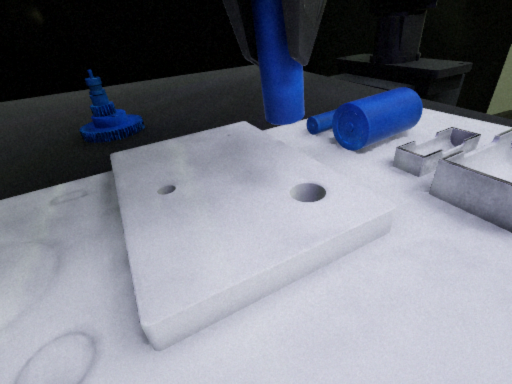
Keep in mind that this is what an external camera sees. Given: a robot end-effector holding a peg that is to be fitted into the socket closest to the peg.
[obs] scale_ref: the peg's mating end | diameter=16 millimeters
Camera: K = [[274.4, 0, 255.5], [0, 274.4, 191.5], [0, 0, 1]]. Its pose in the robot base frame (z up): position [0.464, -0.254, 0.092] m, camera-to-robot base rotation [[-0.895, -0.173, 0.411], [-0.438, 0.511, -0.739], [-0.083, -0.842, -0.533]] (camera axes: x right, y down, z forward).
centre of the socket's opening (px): x=307, y=191
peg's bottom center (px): x=284, y=117
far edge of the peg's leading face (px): x=285, y=109
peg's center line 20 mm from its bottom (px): x=280, y=65
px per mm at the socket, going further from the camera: 1.1
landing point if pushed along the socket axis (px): x=286, y=191
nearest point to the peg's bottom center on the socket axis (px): x=309, y=116
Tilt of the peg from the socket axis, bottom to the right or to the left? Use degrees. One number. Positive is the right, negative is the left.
2
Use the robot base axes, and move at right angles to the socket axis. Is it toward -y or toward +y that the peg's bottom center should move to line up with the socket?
-y
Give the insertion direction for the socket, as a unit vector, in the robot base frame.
[0.00, 0.00, -1.00]
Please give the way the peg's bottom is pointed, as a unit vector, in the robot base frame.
[-0.01, -0.10, -1.00]
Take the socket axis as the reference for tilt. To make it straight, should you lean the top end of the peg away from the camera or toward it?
away
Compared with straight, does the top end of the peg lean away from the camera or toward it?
toward
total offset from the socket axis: 9.8 mm
